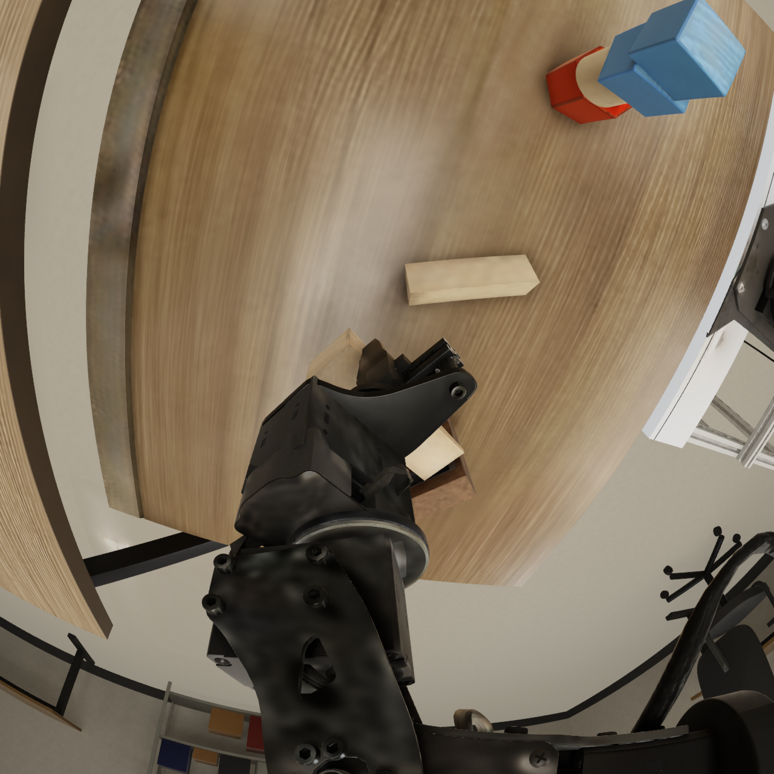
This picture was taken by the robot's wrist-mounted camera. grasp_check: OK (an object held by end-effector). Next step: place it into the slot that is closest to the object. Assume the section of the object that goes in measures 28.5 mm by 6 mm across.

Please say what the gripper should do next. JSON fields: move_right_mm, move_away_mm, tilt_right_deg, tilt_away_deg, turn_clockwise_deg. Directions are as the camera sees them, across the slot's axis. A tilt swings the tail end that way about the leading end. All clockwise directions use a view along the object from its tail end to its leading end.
{"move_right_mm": -13.6, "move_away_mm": 12.0, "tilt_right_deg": 13, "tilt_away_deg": -4, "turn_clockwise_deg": -1}

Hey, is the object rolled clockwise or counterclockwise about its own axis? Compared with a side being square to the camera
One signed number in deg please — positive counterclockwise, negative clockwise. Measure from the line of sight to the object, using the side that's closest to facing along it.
-20.7

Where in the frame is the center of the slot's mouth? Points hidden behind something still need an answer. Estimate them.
(422, 474)

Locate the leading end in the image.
(444, 465)

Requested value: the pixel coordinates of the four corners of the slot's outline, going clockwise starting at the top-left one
(396, 479), (446, 457), (449, 469), (397, 492)

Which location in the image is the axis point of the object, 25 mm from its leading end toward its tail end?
(416, 439)

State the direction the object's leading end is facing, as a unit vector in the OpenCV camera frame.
[0.66, 0.65, 0.37]

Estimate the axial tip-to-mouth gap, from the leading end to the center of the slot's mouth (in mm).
7.1

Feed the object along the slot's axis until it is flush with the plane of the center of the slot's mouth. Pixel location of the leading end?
(449, 473)

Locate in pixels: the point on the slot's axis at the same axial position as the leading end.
(417, 467)

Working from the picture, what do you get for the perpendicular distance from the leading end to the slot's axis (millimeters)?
18.1
